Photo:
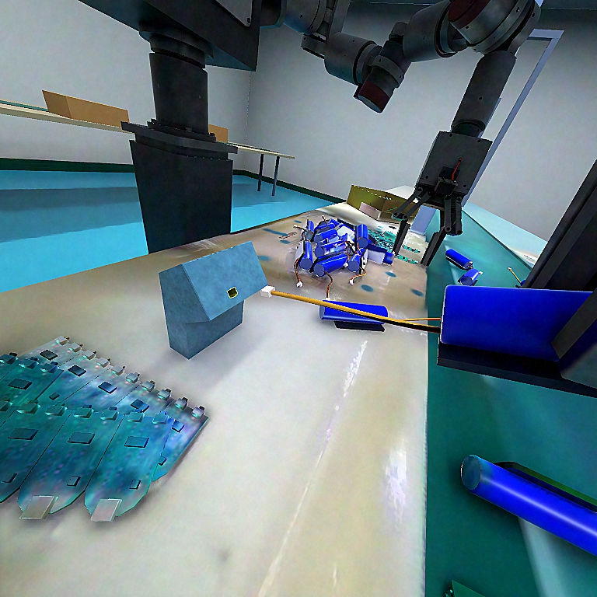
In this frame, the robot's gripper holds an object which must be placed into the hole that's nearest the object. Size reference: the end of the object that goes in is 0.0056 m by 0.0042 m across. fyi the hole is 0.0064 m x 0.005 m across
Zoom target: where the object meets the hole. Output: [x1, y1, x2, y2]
[180, 210, 340, 370]
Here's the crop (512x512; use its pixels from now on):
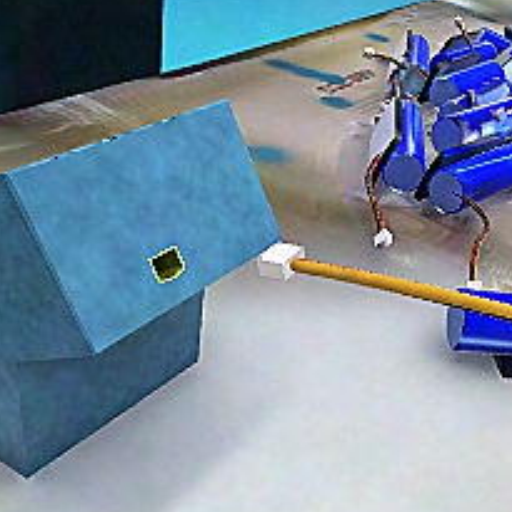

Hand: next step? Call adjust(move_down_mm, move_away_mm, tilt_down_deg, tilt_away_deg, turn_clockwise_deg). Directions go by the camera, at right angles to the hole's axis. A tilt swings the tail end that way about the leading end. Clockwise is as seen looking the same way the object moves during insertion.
adjust(-2.2, 7.9, -12, -3, 5)

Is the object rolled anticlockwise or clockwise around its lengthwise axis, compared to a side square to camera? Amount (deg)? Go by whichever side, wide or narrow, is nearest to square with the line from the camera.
31° anticlockwise

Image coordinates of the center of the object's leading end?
(268, 260)

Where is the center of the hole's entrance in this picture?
(168, 265)

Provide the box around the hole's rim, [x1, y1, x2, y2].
[151, 248, 182, 280]

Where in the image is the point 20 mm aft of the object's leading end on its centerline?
(375, 270)

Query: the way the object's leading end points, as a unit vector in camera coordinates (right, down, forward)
[-0.85, -0.09, 0.52]

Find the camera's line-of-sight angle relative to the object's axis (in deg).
50

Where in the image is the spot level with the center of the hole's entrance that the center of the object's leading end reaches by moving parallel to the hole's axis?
(136, 283)
